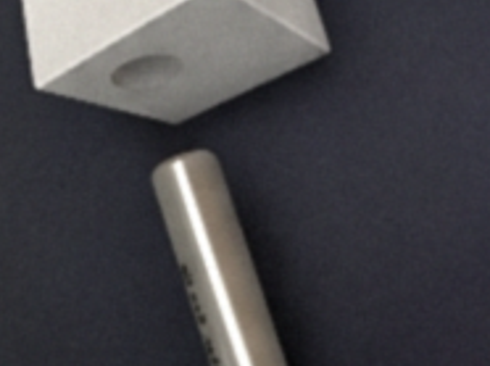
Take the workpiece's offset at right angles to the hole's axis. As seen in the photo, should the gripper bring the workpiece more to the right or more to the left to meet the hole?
It should bring it more to the left.
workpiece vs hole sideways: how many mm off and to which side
2 mm, right
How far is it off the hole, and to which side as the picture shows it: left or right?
2 mm to the right
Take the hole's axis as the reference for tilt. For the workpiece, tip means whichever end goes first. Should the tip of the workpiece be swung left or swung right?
It should be swung right.
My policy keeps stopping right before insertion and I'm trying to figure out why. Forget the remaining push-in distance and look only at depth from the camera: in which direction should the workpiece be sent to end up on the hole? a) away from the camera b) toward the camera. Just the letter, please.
a
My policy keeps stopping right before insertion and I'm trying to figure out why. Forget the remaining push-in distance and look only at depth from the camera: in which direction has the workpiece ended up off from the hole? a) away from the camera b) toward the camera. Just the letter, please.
b
